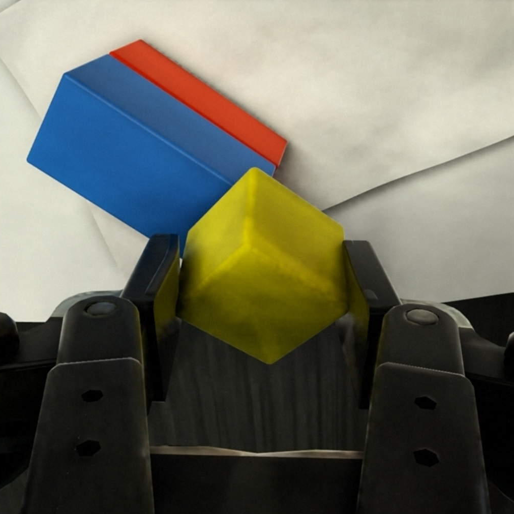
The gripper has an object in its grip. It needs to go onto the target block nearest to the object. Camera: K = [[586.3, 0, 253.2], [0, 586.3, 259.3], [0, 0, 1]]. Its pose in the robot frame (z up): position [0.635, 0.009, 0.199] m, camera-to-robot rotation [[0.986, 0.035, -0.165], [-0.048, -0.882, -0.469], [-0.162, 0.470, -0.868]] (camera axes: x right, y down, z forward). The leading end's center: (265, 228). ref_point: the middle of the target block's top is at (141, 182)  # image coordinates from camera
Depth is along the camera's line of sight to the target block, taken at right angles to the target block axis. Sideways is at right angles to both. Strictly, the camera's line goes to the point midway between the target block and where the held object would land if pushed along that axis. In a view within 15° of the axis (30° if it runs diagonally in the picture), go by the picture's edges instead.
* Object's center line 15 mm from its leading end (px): (262, 271)
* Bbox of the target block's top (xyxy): [23, 70, 263, 278]
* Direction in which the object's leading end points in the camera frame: [0.06, -0.70, 0.71]
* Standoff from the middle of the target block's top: 7.7 mm
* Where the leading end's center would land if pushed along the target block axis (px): (269, 215)
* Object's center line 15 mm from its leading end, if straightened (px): (255, 256)
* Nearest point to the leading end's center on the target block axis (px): (131, 192)

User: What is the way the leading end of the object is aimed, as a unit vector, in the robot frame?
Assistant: [-0.08, 0.28, -0.96]

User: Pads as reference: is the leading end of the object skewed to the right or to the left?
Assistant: Right

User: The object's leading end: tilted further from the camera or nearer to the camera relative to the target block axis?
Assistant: Nearer

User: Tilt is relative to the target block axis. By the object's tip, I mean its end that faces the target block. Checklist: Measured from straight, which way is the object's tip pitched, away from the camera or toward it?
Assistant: The tip is pitched 11° toward the camera.

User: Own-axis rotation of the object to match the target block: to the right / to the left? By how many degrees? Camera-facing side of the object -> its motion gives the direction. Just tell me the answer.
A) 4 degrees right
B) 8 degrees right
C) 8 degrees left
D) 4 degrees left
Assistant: C

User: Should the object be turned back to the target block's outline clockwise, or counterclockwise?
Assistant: counterclockwise

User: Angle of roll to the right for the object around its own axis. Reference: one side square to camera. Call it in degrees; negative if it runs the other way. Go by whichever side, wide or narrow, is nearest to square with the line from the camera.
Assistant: 36

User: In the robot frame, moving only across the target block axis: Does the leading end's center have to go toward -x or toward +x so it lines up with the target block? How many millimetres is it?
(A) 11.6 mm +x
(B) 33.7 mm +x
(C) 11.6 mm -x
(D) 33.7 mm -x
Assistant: D

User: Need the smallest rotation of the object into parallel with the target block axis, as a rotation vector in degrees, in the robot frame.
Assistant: [-16, -5, 0]

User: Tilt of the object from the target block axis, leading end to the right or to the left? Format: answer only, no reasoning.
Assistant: Left

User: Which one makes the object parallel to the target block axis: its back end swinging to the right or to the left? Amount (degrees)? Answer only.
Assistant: 13 degrees left
